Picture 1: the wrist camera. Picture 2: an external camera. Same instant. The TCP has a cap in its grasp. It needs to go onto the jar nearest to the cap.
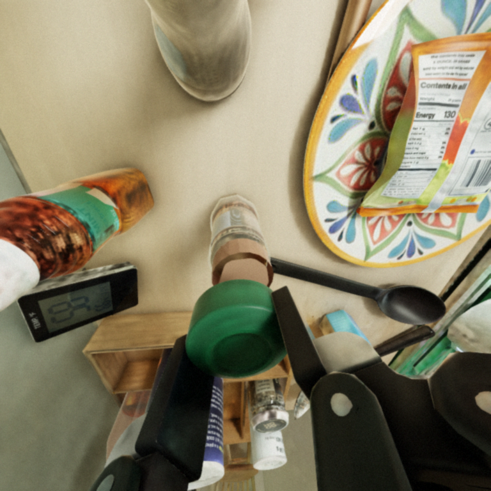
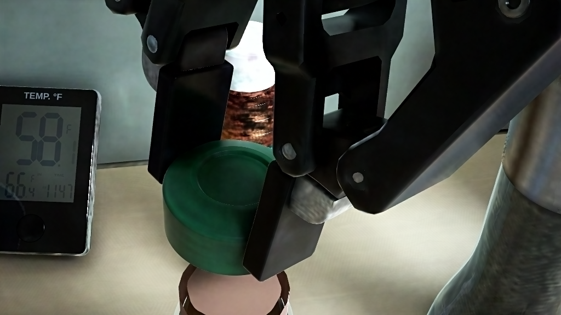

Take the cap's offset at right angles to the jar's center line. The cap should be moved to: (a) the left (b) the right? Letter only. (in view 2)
b

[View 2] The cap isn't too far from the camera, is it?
Yes, it is.

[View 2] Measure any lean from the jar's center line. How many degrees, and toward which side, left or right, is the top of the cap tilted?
4 degrees, right

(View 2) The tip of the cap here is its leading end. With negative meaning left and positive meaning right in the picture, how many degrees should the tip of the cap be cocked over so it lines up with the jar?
4°

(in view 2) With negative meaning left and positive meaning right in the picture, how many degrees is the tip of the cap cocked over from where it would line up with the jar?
-4°
